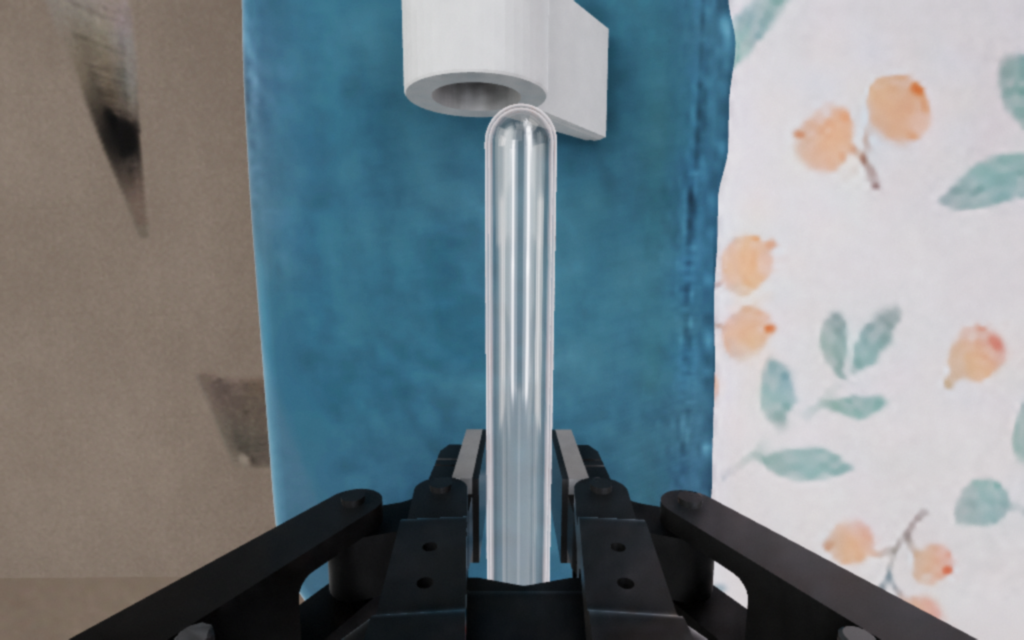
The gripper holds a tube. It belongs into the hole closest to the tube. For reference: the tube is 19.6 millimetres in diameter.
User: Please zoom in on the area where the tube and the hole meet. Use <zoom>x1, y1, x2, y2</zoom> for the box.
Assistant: <zoom>330, 10, 680, 360</zoom>
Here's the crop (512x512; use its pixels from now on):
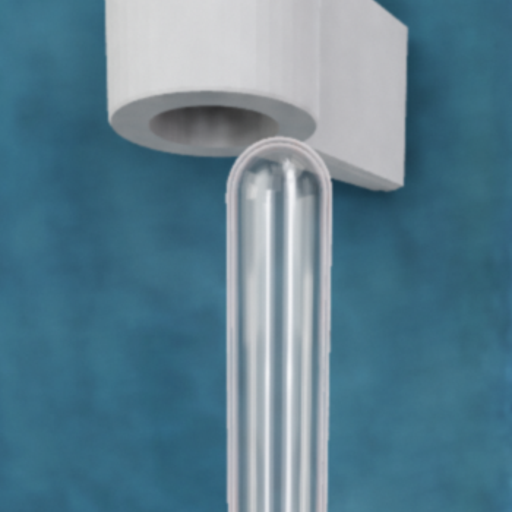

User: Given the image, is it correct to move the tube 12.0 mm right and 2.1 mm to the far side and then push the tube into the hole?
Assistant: No. That move goes the wrong way. Shift the tube 12.0 mm left and 2.1 mm to the far side. Then slide it straight in.
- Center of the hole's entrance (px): [214, 128]
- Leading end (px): [279, 138]
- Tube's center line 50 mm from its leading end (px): [277, 409]
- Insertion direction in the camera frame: [0.00, -0.99, -0.13]
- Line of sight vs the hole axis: 73.2°
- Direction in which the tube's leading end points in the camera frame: [0.00, -0.99, -0.16]
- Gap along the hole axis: 2.4 mm
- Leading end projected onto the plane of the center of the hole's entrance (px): [279, 125]
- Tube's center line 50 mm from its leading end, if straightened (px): [278, 410]
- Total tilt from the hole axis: 1.6°
